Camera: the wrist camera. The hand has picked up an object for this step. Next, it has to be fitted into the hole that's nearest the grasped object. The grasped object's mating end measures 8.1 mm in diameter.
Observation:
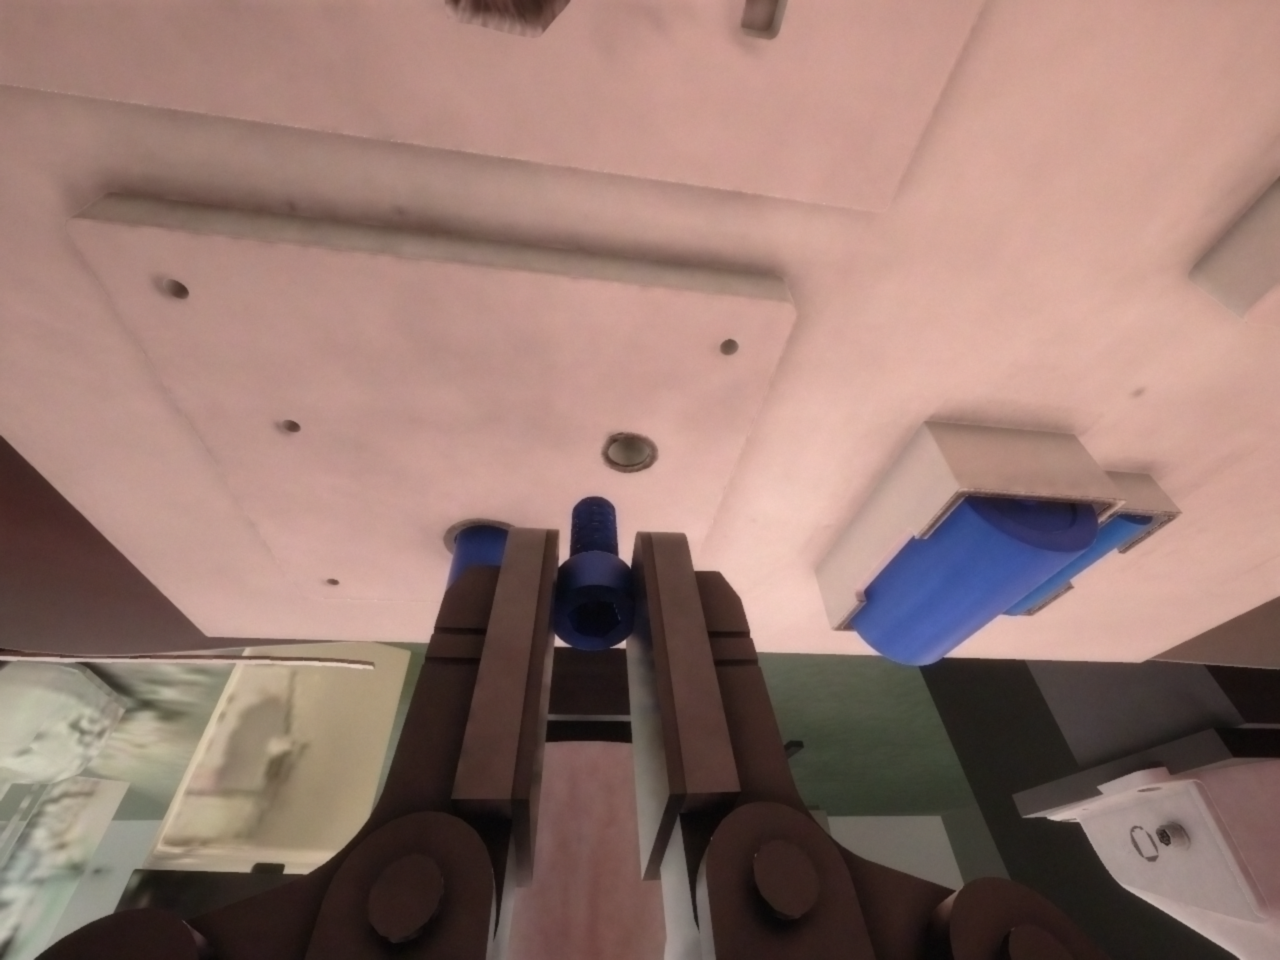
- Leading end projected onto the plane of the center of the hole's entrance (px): (595, 441)
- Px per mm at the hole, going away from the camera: 3.2
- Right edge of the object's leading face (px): (615, 512)
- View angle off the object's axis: 32°
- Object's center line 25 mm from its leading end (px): (594, 605)
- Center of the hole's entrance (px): (628, 453)
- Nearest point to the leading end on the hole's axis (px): (630, 524)

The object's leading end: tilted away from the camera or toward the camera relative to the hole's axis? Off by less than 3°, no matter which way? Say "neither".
Away
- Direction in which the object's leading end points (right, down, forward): [-0.08, -0.48, 0.87]
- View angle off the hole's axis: 46°
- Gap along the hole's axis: 19.0 mm
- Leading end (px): (593, 513)
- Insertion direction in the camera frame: [-0.04, -0.76, 0.65]

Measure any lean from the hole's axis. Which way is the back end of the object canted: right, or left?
It's canted right.

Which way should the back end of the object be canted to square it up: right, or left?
It should be canted left.

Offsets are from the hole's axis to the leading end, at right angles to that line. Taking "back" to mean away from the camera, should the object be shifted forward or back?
back

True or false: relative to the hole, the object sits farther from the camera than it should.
False
